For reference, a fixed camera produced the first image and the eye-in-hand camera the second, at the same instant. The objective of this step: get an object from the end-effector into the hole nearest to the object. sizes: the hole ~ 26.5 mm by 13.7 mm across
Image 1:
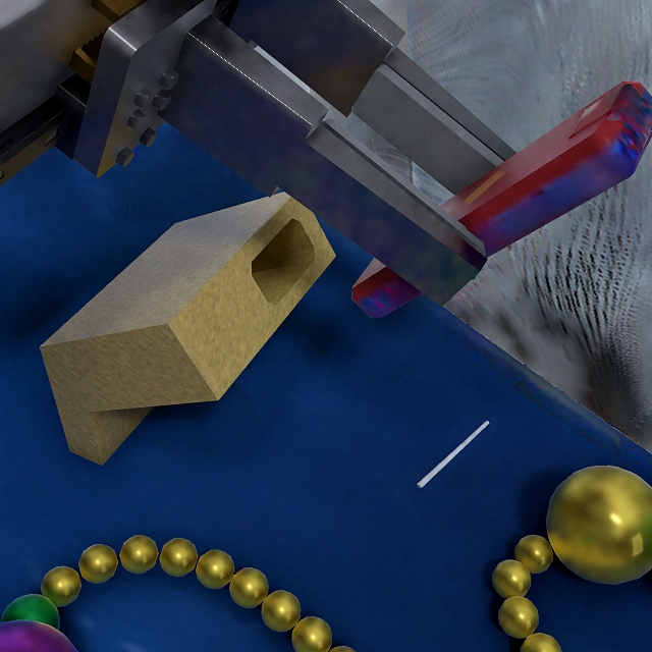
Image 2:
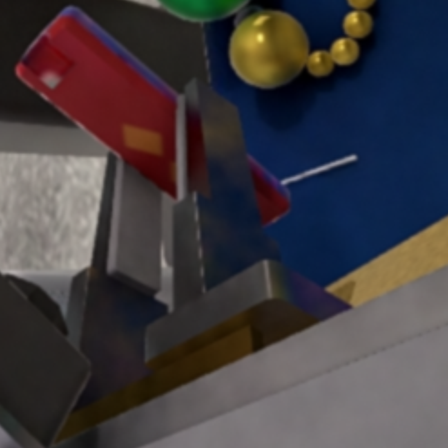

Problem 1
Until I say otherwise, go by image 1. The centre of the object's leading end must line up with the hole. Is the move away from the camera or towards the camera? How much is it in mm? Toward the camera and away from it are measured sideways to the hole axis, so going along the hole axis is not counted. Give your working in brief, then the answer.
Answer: Image 1: leading end at (378, 282), hole at (284, 260)
Image 2: leading end at (262, 221), hole at (315, 313)
Let g be the gap along the axis, d the offset away from image 1's camera, and s the offset downward in image 1
s ≈ 10.3 mm
In image 1 it looks 21.8 mm out along the axis: 0.76 g + 0.65 d - 0.02 s = 21.8
In image 2 it looks 27.1 mm out along the axis: 0.94 g + 0.29 d + 0.16 s = 27.1
Solving: g = 26.0 mm, d = 3.4 mm
Answer: 3.4 mm towards
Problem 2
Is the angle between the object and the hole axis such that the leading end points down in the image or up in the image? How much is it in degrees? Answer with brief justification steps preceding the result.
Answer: Leading end at (378, 282)
50 mm back along its center line: (518, 194)
If it were straight, that would be at (566, 247)
The difference has a component of 61.1 px up in the image
At about 4.76 px/mm, that's 61.1 / 4.76 = 12.8 mm
Its back end leans asin(12.8 / 50) = 15° that way, so its leading end points down in the image
Answer: 15° down
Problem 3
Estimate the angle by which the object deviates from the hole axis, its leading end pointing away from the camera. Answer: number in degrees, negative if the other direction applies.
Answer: 14
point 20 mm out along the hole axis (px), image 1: (343, 247)
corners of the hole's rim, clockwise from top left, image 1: (295, 213), (318, 255), (272, 310), (246, 266)
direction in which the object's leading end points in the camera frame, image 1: [-0.53, 0.32, 0.79]
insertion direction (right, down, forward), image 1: [-0.77, 0.12, 0.62]
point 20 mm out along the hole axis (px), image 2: (262, 258)
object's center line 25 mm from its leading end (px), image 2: (199, 168)
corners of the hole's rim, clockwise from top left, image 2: (286, 317), (357, 276), (348, 307), (273, 348)
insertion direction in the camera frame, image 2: [0.69, 0.72, -0.07]
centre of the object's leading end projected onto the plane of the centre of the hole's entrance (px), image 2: (327, 287)
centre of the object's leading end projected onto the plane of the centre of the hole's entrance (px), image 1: (300, 296)
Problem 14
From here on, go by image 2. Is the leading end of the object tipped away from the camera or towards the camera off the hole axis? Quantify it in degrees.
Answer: 20° away
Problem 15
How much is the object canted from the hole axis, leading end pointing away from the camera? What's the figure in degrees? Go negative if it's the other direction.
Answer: 20
